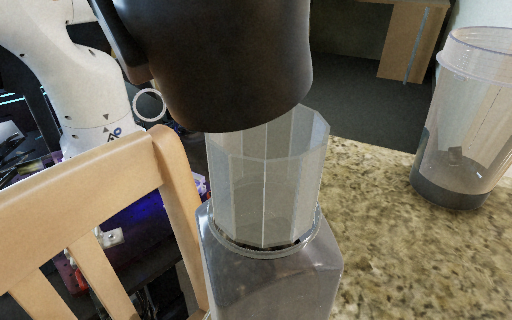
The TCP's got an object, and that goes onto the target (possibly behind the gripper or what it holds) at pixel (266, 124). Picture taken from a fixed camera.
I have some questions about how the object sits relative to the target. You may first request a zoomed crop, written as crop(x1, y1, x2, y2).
crop(100, 0, 390, 290)
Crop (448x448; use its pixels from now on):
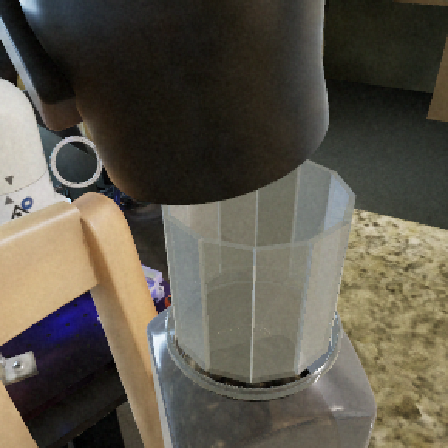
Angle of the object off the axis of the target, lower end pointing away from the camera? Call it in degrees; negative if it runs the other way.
8
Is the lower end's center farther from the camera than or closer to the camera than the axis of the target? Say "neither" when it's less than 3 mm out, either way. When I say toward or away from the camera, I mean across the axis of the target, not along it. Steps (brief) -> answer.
Lower end at (214, 132), target at (257, 192)
Gap along the axis ≈ 10.6 mm
Pushed straight on, it lands at (215, 178)
Its miss has a component of 14.5 px farther from the camera
Scale that way ≈ 2.28 px/mm
Offset = 14.5 / 2.28 = 6.4 mm
=> farther
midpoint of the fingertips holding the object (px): (197, 70)
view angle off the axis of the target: 60°
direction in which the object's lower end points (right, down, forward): [0.20, 0.70, 0.68]
